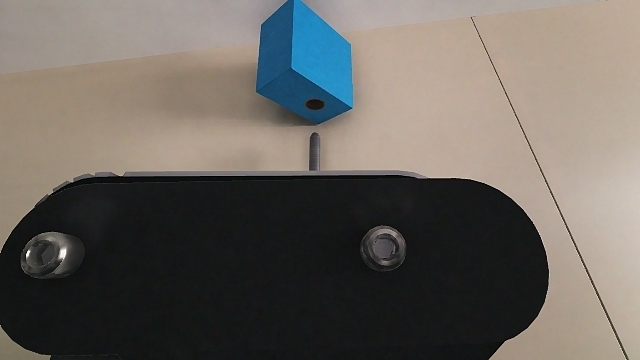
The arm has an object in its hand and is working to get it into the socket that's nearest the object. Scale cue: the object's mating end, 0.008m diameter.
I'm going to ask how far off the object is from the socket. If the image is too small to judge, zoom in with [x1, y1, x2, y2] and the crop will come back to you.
[270, 80, 380, 190]
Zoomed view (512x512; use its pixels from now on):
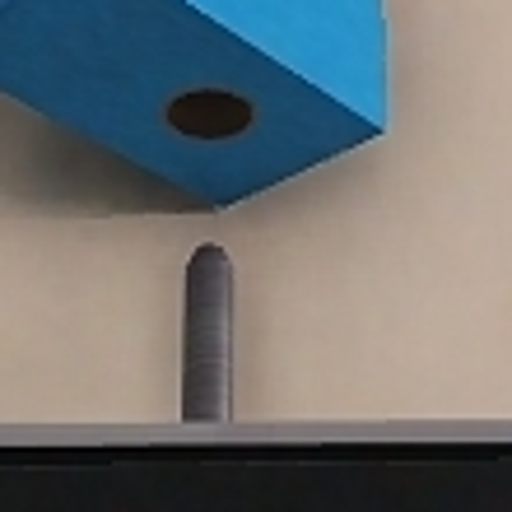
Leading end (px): x=210, y=251
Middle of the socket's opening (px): x=209, y=115
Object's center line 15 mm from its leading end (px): x=209, y=334
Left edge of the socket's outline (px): x=167, y=114
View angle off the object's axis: 56°
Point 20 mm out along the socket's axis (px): x=208, y=226
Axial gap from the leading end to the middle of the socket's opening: 22.9 mm
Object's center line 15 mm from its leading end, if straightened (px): x=209, y=339
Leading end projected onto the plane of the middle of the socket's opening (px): x=210, y=124
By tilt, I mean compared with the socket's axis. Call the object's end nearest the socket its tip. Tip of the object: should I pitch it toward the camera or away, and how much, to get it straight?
Toward, 6°
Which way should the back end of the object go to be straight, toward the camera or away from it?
Away from the camera, by 6°.
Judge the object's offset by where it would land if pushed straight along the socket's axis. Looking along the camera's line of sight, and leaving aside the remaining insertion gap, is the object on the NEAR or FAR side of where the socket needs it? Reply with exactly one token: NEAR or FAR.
FAR
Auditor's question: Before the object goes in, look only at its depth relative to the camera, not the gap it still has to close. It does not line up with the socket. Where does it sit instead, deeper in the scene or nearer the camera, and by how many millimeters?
Deeper in the scene, 2.8 mm
